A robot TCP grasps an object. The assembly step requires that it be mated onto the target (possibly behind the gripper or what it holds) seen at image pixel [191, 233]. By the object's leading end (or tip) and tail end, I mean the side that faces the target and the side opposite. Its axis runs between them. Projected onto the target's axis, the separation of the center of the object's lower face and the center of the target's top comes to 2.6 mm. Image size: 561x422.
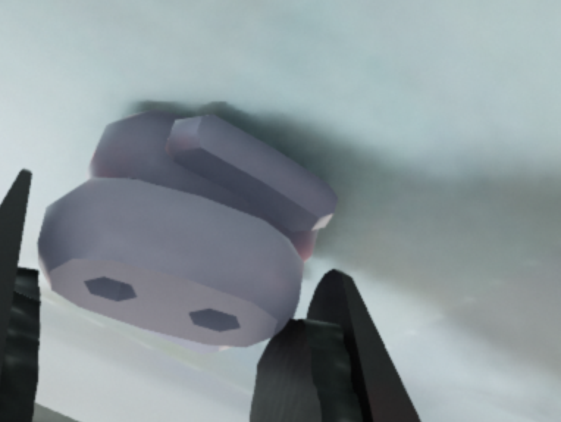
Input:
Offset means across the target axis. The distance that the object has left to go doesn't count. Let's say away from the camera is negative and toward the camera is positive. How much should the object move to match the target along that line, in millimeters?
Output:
-6.5 mm
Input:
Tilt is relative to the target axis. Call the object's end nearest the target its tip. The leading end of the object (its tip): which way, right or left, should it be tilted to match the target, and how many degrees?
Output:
Right, 7.7°
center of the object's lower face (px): (178, 224)
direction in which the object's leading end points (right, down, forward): [0.16, -0.79, 0.60]
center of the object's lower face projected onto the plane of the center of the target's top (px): (187, 198)
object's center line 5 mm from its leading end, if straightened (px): (159, 277)
